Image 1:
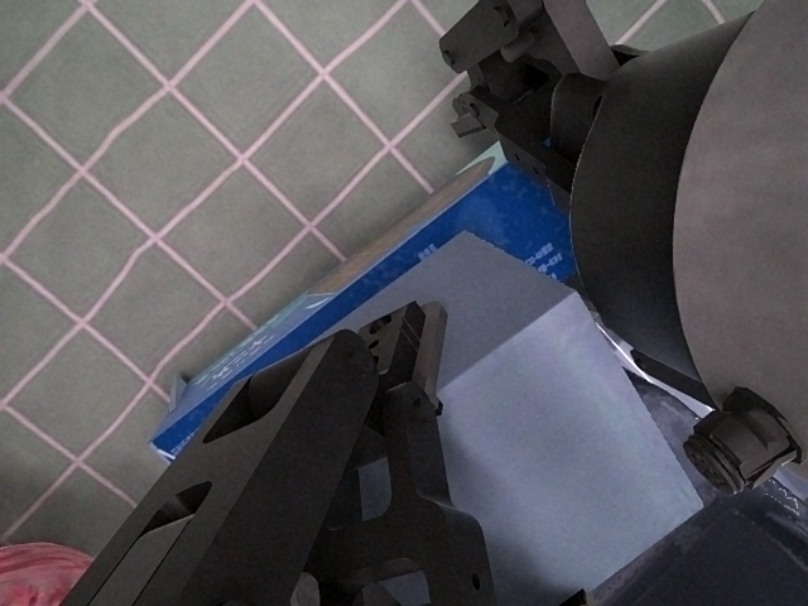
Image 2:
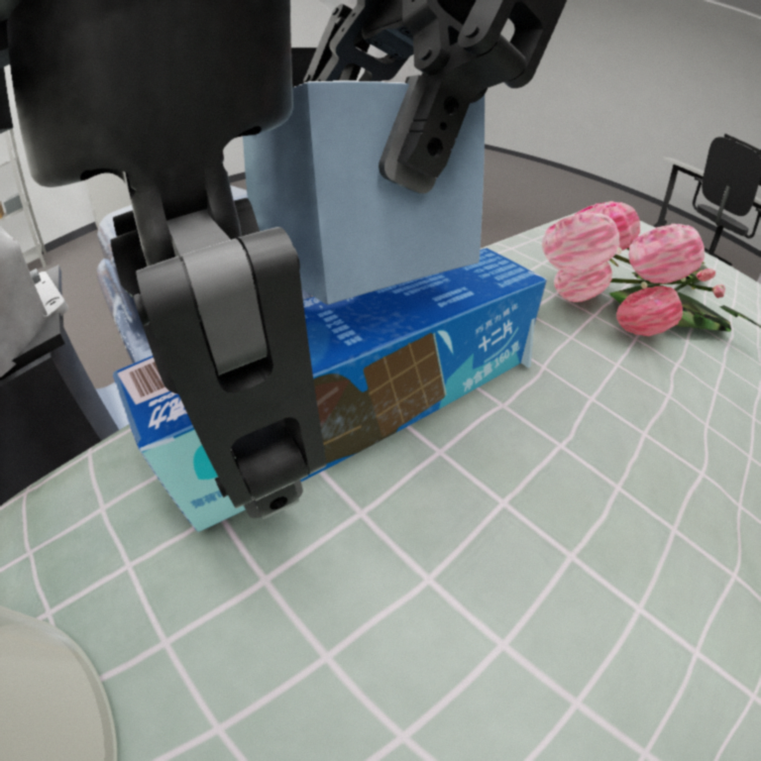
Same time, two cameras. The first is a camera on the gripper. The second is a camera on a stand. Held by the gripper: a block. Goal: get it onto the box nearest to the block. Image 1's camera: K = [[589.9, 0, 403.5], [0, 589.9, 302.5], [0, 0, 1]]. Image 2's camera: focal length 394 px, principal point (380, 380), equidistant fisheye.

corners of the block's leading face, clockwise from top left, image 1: (281, 362), (474, 221), (574, 381), (406, 505)
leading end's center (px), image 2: (359, 258)
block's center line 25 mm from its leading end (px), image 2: (356, 203)
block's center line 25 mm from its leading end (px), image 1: (461, 405)
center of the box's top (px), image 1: (424, 309)

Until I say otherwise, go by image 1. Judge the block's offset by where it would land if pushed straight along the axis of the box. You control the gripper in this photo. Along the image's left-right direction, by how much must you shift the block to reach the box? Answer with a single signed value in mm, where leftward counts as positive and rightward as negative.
+1.7 mm

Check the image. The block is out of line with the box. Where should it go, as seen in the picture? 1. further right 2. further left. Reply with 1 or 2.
2
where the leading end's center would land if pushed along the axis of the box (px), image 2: (360, 290)
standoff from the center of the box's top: 16.7 mm
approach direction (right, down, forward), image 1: [-0.17, -0.19, 0.97]
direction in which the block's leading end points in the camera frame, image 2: [0.04, 0.81, 0.59]
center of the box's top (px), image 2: (360, 312)

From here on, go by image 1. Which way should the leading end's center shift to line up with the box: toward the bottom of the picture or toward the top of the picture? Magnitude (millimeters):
up, 18.6 mm

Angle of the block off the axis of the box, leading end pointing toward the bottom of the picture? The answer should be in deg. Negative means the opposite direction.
-6.1

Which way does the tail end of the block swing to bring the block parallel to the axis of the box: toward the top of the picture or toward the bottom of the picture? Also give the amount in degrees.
up, 6.1°
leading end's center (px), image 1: (438, 372)
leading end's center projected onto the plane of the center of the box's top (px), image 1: (428, 358)

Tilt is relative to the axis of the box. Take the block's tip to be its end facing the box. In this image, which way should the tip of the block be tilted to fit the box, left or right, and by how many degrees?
Right, 3.4 degrees

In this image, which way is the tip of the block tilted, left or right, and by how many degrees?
Left, 3.4 degrees

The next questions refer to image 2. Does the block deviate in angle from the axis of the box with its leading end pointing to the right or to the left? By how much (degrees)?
right, 2.9°
